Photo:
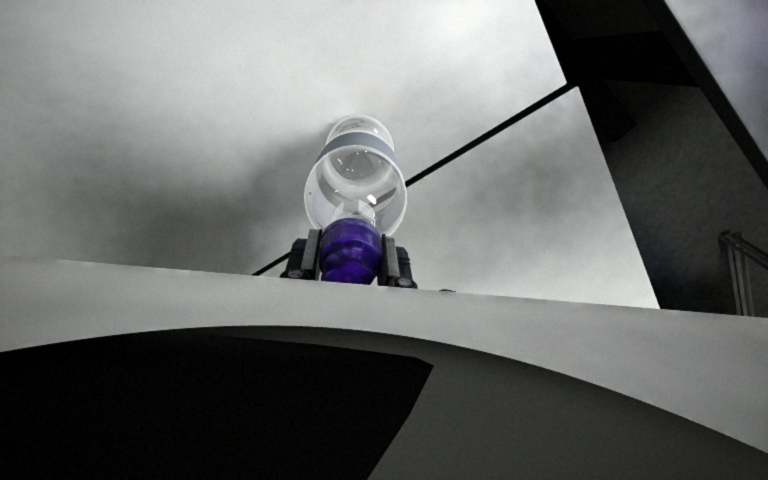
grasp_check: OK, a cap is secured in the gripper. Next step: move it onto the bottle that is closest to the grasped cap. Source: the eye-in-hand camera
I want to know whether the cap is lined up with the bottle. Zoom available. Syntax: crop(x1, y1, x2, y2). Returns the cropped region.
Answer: crop(290, 180, 420, 310)
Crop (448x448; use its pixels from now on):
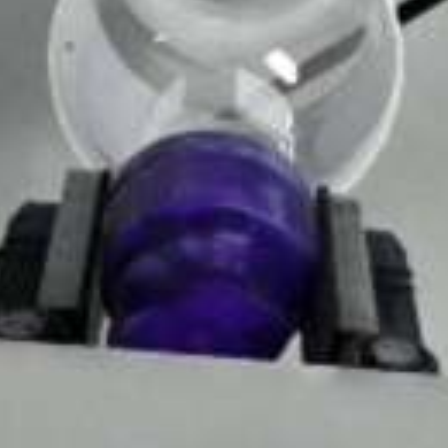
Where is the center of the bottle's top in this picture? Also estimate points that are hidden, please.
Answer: [216, 177]
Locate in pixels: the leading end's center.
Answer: [211, 218]
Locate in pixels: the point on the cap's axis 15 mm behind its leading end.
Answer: [207, 283]
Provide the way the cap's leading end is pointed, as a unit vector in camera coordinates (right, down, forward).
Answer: [-0.03, -0.60, 0.80]
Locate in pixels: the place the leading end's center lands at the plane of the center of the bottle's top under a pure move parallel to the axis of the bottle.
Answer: [217, 153]
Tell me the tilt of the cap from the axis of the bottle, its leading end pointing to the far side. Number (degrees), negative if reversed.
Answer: -12
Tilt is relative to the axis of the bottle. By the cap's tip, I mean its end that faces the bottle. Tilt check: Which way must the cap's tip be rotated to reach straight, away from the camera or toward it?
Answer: The tip must be rotated 12° away from the camera.
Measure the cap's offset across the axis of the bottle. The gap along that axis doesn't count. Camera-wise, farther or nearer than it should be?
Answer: Nearer
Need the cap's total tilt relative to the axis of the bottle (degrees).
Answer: 12
